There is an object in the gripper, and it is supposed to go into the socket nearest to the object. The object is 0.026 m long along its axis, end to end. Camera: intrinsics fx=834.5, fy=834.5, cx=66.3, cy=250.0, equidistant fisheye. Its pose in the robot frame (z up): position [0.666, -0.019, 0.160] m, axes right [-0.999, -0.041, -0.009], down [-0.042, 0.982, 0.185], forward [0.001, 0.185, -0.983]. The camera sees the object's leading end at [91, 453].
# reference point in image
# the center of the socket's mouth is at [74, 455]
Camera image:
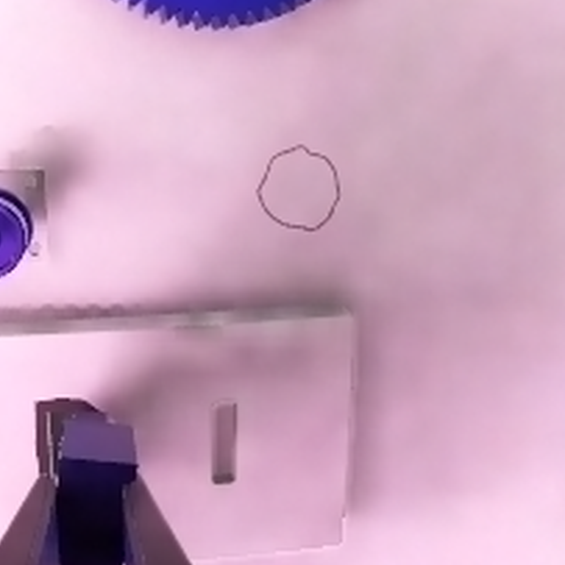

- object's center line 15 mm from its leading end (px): [91, 489]
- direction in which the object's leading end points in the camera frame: [0.03, -0.17, 0.98]
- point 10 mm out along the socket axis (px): [74, 479]
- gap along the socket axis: 3.6 mm
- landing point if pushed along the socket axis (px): [91, 445]
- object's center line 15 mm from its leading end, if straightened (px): [93, 490]
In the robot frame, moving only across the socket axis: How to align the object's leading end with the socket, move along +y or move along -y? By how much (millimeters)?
2.3 mm +y
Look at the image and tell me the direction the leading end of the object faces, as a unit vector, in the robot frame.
[-0.02, 0.01, -1.00]
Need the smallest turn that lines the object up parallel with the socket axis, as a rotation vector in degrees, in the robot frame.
[-1, -1, 0]
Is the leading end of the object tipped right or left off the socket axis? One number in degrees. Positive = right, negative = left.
+1.2
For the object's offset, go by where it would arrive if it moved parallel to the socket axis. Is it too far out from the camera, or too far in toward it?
Too far in toward the camera, 2.1 mm.
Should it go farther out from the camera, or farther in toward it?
Farther out from the camera, 2.1 mm.
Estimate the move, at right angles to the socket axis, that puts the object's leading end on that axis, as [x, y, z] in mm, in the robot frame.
[3.0, 2.3, 0.0]
